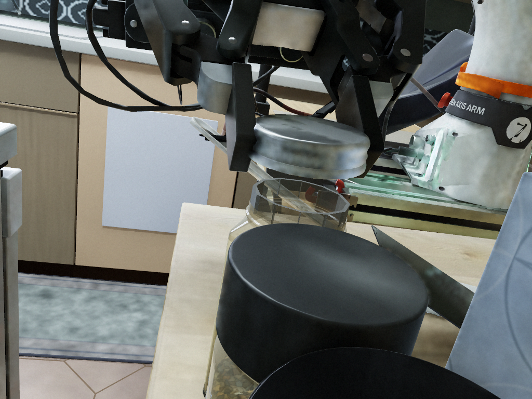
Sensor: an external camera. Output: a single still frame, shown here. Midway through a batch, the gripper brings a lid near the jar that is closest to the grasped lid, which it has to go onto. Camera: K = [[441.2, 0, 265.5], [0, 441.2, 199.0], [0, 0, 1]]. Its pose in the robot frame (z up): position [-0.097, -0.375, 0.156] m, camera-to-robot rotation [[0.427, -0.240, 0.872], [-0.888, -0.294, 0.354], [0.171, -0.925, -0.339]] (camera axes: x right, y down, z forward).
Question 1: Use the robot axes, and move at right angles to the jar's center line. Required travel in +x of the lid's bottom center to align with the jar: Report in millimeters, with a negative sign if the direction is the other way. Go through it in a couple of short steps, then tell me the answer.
Move right ≈ 1.3 mm, along [0.30, -0.95, 0.00]
Move away from the camera ≈ 3.9 mm, along [0.95, 0.30, 0.00]
x: 1.3 × 0.3 + 3.9 × 0.95 = 4.1 mm
=> 4.1
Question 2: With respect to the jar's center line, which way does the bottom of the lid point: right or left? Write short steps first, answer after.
Bottom at [305, 158]
10 mm back along its center line: [309, 132]
If it were straight, that would be at [310, 131]
The difference has a component of 1.2 px left
At about 2.77 px/mm, that's 1.2 / 2.77 = 0.4 mm
Its tail end leans asin(0.4 / 10) = 2° that way, so its bottom points right
=> right
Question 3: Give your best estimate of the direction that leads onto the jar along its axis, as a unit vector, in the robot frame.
[0.00, 0.00, -1.00]
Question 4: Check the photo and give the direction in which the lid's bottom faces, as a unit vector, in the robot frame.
[0.06, -0.02, -1.00]
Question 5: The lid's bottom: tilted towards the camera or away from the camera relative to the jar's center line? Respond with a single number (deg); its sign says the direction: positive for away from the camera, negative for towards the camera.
3
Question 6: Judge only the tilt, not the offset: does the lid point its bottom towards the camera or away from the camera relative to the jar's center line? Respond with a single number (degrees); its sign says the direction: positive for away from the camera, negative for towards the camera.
3
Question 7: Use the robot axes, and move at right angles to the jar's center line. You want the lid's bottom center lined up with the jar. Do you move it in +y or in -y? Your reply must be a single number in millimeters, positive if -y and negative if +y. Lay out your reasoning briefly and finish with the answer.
Move right ≈ 1.3 mm, along [0.30, -0.95, 0.00]
Move away from the camera ≈ 3.9 mm, along [0.95, 0.30, 0.00]
y: 1.3 × -0.95 + 3.9 × 0.3 = -0.1 mm
=> 0.1
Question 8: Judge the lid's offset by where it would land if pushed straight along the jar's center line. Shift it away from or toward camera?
Away
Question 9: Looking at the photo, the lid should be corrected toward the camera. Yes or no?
No
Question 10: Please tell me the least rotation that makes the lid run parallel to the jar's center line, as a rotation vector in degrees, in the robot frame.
[1, 3, 0]
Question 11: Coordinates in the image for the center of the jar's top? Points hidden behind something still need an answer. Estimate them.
[301, 194]
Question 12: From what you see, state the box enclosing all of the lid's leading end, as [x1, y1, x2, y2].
[245, 141, 365, 179]
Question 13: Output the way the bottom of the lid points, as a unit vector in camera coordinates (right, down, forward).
[-0.12, 0.92, 0.38]
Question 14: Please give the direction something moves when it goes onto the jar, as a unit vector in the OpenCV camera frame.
[-0.17, 0.93, 0.34]
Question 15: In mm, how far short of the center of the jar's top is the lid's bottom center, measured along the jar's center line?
15.4 mm
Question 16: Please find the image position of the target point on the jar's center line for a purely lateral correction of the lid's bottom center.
[309, 156]
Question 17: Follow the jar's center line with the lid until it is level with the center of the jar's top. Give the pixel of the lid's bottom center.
[297, 196]
